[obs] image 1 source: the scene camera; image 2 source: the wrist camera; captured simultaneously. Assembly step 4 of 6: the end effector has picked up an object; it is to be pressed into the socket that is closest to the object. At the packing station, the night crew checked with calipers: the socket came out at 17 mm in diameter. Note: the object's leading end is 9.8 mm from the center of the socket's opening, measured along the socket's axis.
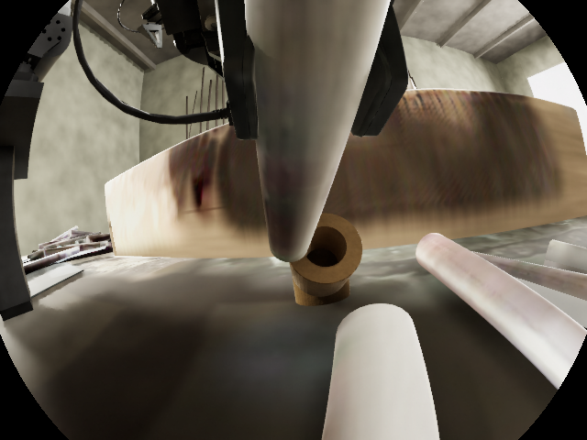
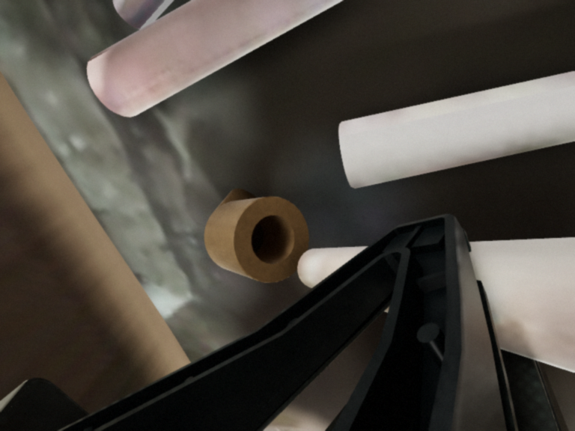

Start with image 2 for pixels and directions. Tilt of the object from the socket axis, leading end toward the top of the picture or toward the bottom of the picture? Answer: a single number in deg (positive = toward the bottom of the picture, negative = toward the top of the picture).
3

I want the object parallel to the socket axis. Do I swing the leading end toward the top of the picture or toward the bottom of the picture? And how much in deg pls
up, 3°

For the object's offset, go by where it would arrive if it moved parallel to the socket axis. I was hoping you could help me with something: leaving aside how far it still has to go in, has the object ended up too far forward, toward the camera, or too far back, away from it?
back

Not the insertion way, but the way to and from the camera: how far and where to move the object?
11.7 mm closer to the camera

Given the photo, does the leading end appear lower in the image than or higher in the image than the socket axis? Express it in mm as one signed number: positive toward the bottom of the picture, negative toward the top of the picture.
7.3

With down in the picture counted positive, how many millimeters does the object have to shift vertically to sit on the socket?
-7.3 mm

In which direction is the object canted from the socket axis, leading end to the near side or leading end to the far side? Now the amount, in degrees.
far side, 7°

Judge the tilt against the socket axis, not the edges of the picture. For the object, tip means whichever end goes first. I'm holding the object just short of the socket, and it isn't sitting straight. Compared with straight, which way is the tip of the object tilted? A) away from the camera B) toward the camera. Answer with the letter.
A
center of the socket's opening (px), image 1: (325, 245)
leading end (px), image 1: (288, 245)
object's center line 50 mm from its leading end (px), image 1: (304, 107)
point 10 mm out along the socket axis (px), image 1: (327, 235)
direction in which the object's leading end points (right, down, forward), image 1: [-0.07, 0.53, 0.84]
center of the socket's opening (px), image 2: (273, 239)
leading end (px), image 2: (313, 267)
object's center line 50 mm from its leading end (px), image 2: (432, 283)
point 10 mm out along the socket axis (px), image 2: (288, 241)
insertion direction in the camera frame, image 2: [-0.51, 0.01, 0.86]
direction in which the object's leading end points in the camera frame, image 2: [-0.41, 0.08, 0.91]
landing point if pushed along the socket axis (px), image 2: (298, 264)
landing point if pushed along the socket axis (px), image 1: (290, 254)
